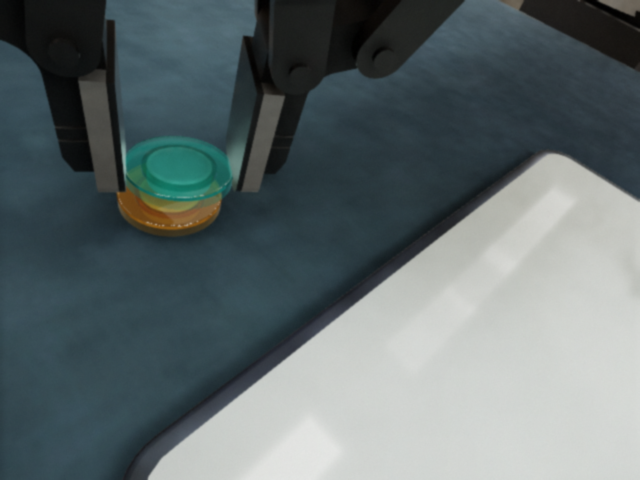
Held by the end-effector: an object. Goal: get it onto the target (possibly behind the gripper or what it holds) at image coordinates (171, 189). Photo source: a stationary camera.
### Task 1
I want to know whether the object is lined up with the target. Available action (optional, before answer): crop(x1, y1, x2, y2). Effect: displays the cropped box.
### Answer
crop(60, 110, 250, 300)
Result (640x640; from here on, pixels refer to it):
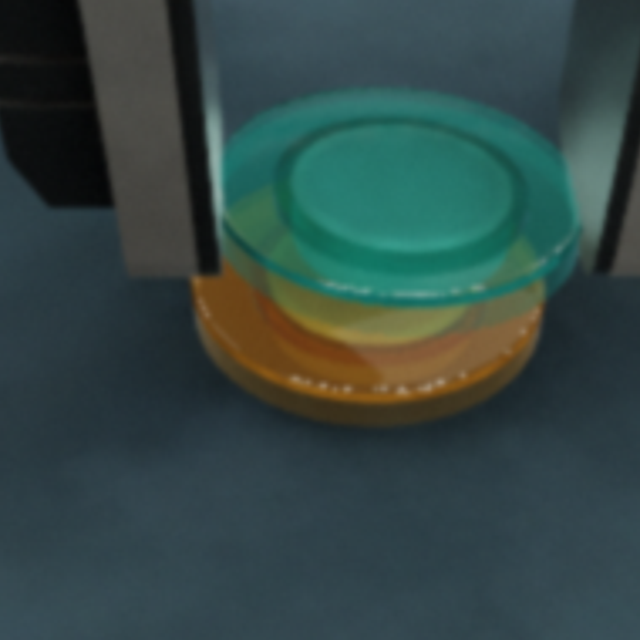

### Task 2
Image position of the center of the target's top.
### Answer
(374, 266)

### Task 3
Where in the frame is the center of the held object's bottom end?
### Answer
(402, 235)

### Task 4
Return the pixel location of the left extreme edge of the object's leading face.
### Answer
(215, 224)

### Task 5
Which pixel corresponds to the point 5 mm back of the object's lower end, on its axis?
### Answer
(404, 188)

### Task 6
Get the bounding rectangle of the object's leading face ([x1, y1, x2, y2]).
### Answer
[215, 136, 577, 349]

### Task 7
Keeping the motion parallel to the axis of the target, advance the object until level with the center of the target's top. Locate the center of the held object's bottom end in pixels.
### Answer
(401, 279)

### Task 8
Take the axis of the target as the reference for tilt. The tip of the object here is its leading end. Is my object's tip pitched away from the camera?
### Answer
No.

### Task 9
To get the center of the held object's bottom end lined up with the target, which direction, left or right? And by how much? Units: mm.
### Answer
Left, 2.3 mm

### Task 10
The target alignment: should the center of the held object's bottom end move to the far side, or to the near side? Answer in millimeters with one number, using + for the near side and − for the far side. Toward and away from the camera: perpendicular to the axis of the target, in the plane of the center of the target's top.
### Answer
-1.7
